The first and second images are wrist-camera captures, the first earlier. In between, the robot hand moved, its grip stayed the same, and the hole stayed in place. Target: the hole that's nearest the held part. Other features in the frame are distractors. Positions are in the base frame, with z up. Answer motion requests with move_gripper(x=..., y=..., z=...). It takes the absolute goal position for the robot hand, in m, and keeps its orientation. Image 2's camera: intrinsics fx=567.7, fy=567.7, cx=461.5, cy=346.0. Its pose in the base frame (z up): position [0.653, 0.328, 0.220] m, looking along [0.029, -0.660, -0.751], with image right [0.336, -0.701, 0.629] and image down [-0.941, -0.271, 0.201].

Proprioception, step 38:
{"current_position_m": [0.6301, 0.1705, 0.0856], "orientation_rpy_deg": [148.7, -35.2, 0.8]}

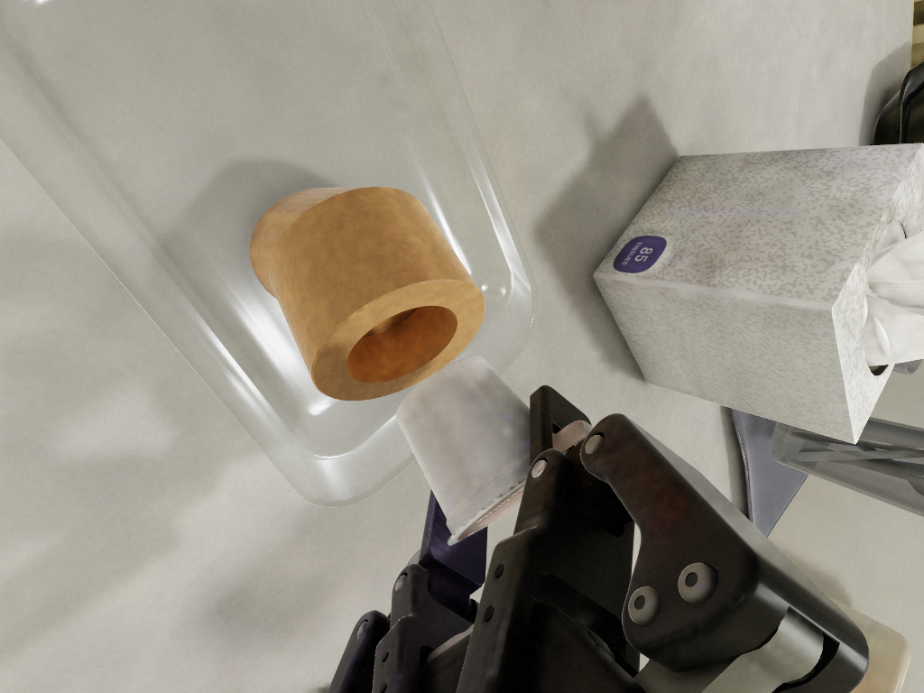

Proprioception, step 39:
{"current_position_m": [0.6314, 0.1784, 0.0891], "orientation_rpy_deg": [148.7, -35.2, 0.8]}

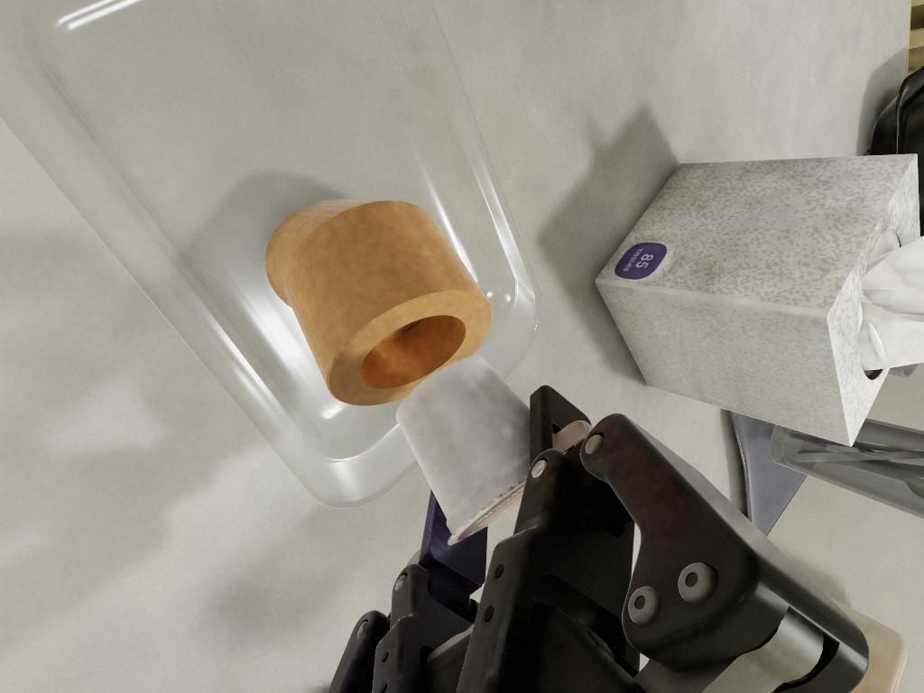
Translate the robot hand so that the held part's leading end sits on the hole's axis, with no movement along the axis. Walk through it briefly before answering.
Now at [0.6314, 0.1784, 0.0891]
Move by [-0.0017, 0.0010, -0.0009]
x: 0.6314 - 0.0017 = 0.6297
y: 0.1784 + 0.0010 = 0.1794
z: 0.0891 - 0.0009 = 0.0882
Final answer: move_gripper(x=0.6297, y=0.1794, z=0.0882)
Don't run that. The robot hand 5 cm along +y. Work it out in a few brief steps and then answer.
Now at [0.6314, 0.1784, 0.0891]
Move by [0.0000, 0.0500, 0.0000]
x: 0.6314 + 0.0000 = 0.6314
y: 0.1784 + 0.0500 = 0.2284
z: 0.0891 + 0.0000 = 0.0891
Final answer: move_gripper(x=0.6314, y=0.2284, z=0.0891)
